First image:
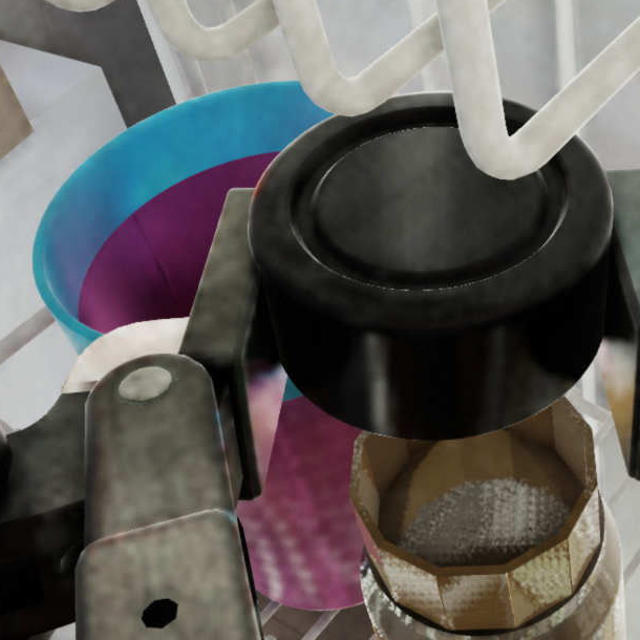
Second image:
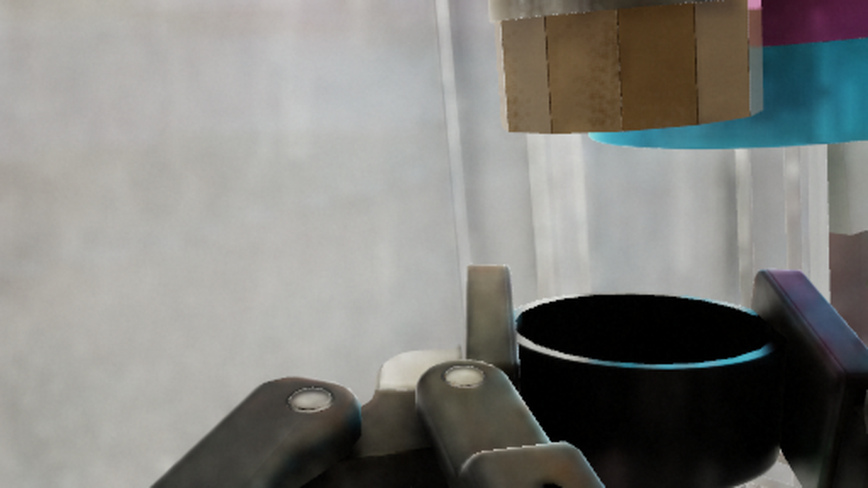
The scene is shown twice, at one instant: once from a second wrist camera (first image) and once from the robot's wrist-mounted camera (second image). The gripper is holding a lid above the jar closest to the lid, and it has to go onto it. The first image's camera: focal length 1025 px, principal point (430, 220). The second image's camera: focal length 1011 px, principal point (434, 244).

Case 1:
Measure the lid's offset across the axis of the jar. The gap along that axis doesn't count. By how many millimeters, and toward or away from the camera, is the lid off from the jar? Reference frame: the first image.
1.8 mm away from the camera.
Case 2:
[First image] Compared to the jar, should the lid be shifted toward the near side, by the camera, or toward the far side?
Toward the near side, 1.8 mm.
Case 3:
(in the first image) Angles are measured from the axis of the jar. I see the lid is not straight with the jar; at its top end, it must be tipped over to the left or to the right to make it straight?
It must be tipped to the left.
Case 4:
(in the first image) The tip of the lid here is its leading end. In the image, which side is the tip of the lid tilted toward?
Left
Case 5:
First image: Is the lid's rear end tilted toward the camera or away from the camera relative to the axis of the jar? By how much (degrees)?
toward, 1°
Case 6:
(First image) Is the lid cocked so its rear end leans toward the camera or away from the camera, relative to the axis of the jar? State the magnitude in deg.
toward, 1°
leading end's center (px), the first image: (438, 305)
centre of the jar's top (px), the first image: (470, 461)
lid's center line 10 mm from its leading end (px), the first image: (433, 250)
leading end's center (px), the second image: (640, 324)
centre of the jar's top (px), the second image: (629, 119)
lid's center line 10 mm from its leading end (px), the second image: (638, 385)
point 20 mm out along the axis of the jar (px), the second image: (635, 250)
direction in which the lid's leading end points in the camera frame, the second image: [-0.02, -0.98, -0.20]
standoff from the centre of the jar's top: 32.3 mm
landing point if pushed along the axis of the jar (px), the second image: (631, 118)
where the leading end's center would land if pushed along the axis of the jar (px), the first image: (466, 452)
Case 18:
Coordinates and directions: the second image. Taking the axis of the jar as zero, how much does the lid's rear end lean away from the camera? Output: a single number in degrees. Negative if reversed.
-1
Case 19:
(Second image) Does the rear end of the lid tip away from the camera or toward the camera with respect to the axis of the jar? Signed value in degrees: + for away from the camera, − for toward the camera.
-1
